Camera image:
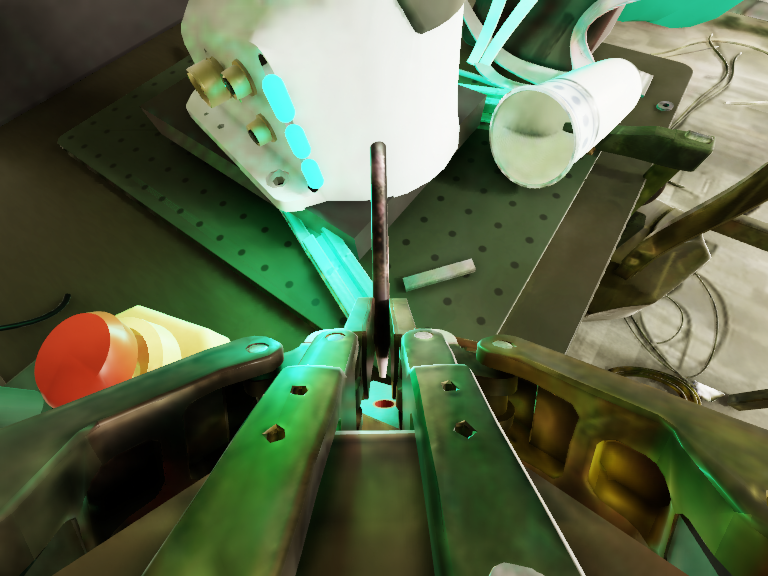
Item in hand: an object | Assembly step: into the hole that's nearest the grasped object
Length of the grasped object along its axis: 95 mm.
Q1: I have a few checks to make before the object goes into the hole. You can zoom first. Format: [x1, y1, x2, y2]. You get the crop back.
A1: [320, 310, 450, 440]
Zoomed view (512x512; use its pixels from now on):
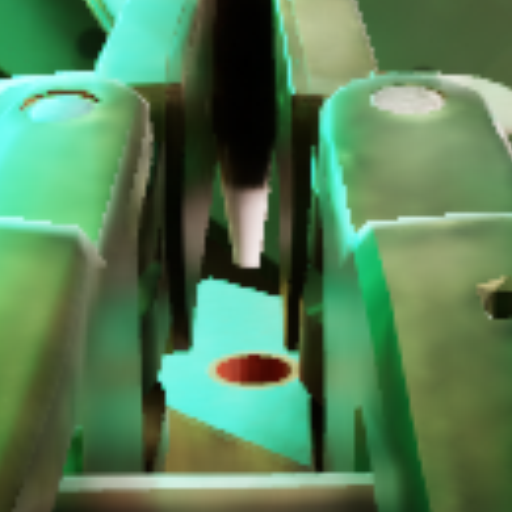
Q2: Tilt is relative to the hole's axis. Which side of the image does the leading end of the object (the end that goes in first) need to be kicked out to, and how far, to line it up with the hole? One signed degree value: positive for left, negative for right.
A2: -3°
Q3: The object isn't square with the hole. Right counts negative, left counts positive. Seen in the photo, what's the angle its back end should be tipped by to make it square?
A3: 3°
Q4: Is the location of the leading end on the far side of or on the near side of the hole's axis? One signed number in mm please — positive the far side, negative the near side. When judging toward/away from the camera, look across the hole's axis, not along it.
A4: -0.2
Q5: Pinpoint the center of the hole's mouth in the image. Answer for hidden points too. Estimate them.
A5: (253, 369)
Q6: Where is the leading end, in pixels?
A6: (246, 265)
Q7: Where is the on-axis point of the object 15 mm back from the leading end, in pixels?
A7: (243, 120)
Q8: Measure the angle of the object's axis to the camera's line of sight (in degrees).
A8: 74
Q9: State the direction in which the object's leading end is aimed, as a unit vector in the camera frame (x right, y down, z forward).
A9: [0.02, 1.00, -0.01]
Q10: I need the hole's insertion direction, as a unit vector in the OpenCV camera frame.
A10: [0.08, 1.00, 0.01]
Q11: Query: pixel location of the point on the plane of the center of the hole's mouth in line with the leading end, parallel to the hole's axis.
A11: (254, 370)
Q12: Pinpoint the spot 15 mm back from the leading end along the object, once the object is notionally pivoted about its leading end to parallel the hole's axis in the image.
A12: (235, 121)
